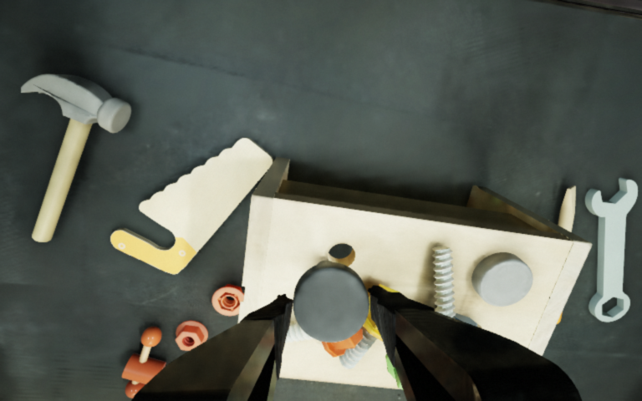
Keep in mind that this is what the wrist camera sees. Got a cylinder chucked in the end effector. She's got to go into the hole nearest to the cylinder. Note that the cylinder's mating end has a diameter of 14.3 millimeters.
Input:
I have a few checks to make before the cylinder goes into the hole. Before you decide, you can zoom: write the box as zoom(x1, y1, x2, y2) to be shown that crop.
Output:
zoom(270, 190, 430, 350)
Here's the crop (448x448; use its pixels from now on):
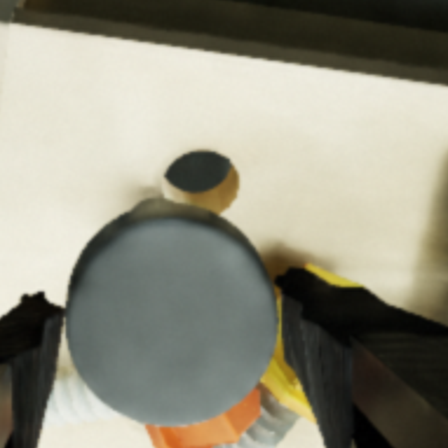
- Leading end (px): [157, 229]
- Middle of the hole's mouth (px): [201, 184]
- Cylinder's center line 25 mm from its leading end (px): [162, 265]
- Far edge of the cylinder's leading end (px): [162, 262]
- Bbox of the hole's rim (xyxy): [162, 149, 239, 218]
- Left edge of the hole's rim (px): [163, 190]
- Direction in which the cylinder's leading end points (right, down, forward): [-0.03, -0.04, 1.00]
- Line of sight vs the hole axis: 28°
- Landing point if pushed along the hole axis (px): [156, 218]
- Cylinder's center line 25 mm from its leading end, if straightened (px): [164, 299]
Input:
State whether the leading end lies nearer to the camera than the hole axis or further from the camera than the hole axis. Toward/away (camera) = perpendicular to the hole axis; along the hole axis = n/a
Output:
Further
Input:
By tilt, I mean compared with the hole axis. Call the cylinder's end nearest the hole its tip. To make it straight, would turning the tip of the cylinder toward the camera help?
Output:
Yes
